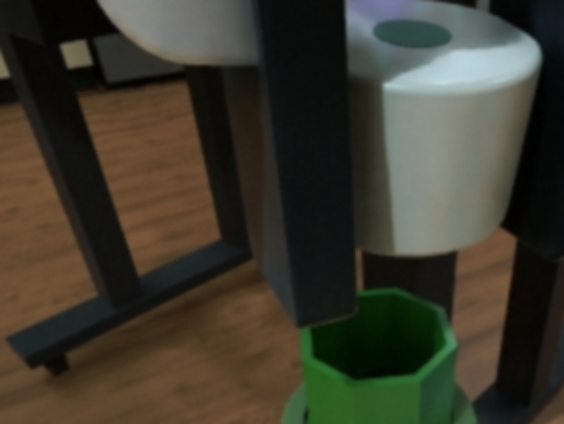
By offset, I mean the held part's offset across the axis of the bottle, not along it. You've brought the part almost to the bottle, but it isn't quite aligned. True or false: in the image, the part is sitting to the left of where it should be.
False

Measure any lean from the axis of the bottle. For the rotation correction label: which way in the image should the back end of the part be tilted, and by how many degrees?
Left, 4°

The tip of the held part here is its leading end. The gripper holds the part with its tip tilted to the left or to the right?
The tip is tilted to the left.

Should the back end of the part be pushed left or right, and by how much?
Left, 4°

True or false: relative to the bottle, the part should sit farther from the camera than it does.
False

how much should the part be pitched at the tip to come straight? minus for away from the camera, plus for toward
+5°

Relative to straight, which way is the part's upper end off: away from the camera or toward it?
Its upper end is off toward the camera.

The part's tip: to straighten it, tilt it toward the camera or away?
Toward, by 5°.
